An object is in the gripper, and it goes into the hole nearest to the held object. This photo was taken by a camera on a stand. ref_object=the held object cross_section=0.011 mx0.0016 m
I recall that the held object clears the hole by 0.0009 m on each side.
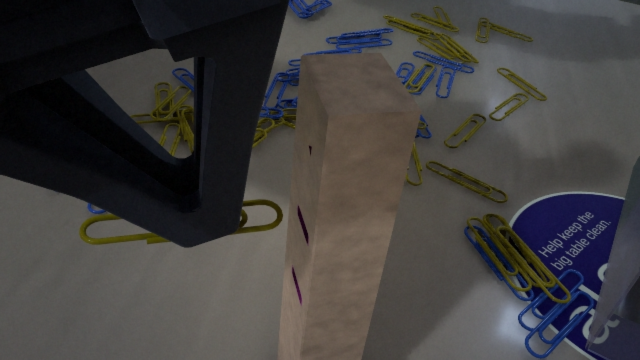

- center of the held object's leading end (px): (282, 212)
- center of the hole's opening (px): (302, 224)
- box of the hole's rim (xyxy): [297, 205, 308, 244]
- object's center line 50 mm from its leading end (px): (80, 233)
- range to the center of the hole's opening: 14.8 cm
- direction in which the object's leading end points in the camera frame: [0.96, -0.09, 0.26]
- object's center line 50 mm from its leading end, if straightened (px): (81, 232)
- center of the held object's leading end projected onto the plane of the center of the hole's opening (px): (300, 210)
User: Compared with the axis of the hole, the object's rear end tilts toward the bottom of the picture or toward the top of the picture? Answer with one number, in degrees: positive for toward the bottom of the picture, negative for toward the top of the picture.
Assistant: 0.5
